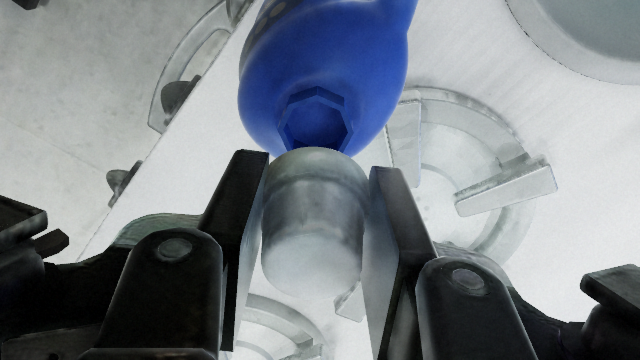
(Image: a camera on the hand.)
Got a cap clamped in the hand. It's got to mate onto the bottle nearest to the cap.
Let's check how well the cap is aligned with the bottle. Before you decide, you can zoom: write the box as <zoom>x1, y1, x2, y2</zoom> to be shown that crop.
<zoom>180, 70, 470, 360</zoom>
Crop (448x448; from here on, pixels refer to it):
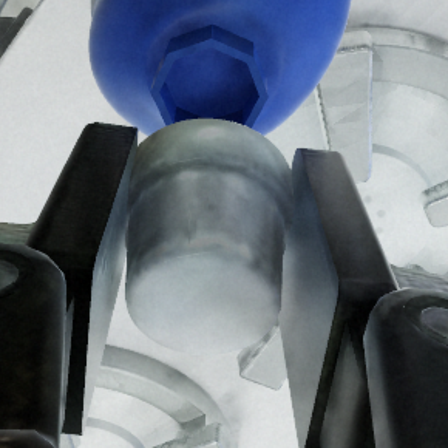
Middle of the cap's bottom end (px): (207, 187)
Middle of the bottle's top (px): (209, 95)
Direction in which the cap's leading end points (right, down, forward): [0.01, -0.59, 0.81]
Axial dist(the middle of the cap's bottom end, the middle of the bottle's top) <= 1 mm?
No
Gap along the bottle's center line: 23 mm
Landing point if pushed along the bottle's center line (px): (212, 115)
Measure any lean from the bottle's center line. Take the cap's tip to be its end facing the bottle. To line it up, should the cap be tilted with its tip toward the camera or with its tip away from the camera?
Tilt it 5° with its tip away from the camera.
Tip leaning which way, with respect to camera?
Toward the camera.
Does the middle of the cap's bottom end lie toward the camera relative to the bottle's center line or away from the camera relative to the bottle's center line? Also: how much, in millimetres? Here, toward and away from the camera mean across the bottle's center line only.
Away, 4 mm
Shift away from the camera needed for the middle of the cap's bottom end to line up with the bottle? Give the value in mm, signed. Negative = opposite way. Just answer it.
-4
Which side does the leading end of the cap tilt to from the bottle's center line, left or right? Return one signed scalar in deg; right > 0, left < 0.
-1
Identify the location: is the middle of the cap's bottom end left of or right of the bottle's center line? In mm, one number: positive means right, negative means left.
+1
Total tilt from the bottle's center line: 5°
